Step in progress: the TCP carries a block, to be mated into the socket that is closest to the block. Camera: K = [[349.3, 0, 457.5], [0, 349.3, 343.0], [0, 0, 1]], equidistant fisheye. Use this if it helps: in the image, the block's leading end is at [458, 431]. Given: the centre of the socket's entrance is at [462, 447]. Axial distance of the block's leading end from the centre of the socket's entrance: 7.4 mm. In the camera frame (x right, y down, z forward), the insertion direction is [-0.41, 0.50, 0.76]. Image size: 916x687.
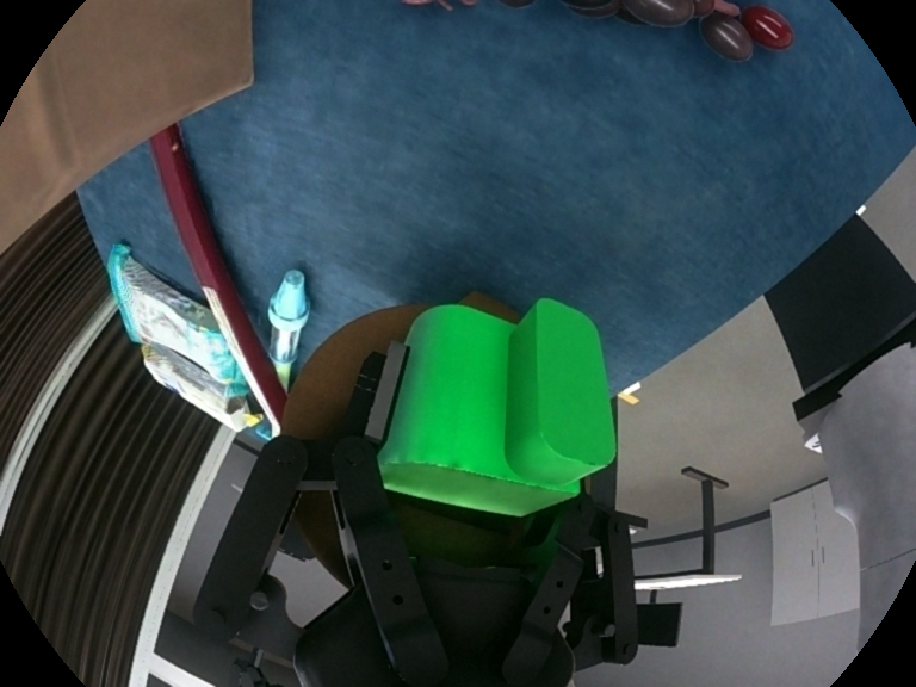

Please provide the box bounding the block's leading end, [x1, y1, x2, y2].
[366, 349, 524, 517]

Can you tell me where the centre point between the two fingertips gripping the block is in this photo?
[479, 388]

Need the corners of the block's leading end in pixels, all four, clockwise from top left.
[401, 349], [524, 390], [520, 517], [366, 483]

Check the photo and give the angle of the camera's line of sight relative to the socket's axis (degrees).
29

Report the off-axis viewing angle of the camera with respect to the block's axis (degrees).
32

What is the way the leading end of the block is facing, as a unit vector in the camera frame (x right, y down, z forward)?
[-0.37, 0.57, 0.73]

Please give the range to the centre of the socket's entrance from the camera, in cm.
15.1 cm

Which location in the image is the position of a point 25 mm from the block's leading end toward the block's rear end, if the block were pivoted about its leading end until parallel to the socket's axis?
[487, 410]

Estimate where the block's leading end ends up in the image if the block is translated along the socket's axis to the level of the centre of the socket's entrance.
[450, 436]

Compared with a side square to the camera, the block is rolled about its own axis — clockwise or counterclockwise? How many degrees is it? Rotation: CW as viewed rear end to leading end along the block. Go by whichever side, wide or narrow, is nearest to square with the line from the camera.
33° counterclockwise

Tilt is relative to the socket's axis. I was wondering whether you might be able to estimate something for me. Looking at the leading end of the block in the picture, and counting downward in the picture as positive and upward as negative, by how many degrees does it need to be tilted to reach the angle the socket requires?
-5°

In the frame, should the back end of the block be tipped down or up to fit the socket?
down

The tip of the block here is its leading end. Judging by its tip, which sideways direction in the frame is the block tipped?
Right

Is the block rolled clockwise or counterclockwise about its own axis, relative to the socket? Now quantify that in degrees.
5° counterclockwise

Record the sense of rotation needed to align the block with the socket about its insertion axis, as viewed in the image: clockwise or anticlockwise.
clockwise

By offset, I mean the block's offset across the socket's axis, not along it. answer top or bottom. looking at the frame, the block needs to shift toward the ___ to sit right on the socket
bottom

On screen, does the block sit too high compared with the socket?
Yes
